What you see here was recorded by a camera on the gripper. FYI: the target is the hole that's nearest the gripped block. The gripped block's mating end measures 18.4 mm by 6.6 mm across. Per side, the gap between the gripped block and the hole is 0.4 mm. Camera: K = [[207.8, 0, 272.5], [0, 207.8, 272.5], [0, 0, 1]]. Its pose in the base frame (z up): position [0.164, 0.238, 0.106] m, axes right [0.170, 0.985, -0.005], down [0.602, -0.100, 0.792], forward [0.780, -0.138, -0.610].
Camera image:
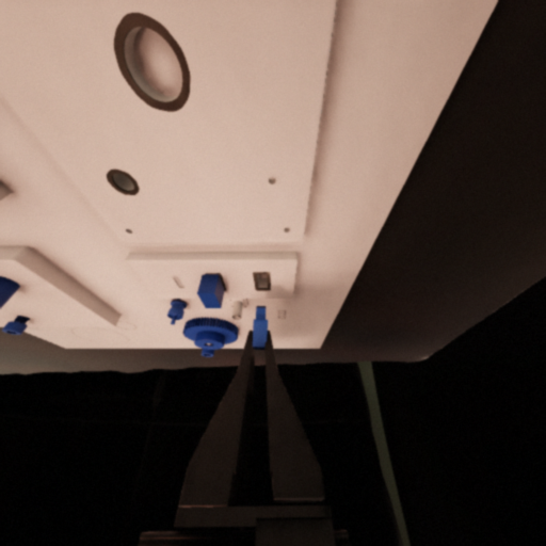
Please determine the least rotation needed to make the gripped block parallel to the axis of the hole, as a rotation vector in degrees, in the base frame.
[-1, -8, 0]
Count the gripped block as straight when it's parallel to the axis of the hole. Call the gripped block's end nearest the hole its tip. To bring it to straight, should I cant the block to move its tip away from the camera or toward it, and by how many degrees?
Tip away from the camera, 8°
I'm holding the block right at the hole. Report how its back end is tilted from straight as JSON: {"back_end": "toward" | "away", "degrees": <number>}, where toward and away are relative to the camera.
{"back_end": "away", "degrees": 8}
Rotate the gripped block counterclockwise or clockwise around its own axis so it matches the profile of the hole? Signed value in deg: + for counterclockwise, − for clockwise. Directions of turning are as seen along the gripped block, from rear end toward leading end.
+6
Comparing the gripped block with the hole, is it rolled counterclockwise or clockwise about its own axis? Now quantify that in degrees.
6° clockwise
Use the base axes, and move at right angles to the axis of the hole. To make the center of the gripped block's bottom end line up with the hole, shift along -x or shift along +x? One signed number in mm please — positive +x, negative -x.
-5.6
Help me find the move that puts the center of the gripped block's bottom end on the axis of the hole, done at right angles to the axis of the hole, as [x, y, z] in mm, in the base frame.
[-5.6, 1.7, 0.0]
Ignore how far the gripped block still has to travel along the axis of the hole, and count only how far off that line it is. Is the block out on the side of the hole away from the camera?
Yes
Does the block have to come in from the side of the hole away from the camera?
Yes
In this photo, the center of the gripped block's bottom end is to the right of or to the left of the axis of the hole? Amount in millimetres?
0.3 mm left
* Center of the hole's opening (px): [262, 282]
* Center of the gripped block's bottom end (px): [260, 310]
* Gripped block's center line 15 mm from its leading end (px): [259, 331]
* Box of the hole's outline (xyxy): [256, 274, 267, 289]
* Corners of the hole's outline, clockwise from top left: [256, 274], [266, 274], [267, 289], [258, 289]
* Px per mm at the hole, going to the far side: 0.8
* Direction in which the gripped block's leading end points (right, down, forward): [0.01, -0.87, 0.49]
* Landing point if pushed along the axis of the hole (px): [261, 286]
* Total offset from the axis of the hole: 5.9 mm
